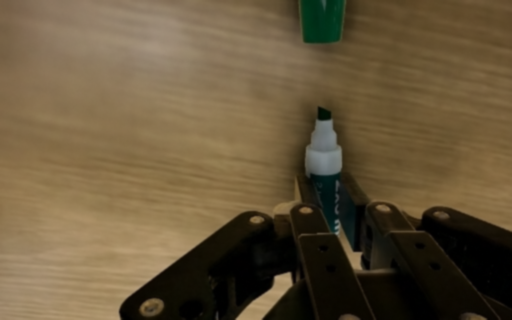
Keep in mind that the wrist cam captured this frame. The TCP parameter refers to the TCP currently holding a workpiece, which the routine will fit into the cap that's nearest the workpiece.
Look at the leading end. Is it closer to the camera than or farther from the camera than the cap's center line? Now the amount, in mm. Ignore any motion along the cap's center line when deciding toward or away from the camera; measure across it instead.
Can't tell exactly from this view: probably between 9.0 mm closer and 7.0 mm farther. A closer look or another angle would help.
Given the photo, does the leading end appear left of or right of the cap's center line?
right
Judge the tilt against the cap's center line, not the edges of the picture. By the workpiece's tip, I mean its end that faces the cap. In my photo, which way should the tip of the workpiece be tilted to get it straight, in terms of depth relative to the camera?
Toward the camera
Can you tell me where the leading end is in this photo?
[322, 106]
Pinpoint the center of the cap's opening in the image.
[321, 41]
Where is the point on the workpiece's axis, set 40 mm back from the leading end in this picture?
[320, 188]
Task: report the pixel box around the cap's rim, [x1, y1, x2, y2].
[304, 39, 338, 43]
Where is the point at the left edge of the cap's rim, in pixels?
[304, 42]
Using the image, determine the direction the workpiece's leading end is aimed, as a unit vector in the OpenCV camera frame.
[-0.05, -0.94, -0.33]
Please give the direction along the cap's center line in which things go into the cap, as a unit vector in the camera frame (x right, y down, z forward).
[-0.07, -0.91, -0.42]
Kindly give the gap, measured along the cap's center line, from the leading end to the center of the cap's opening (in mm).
27.9 mm
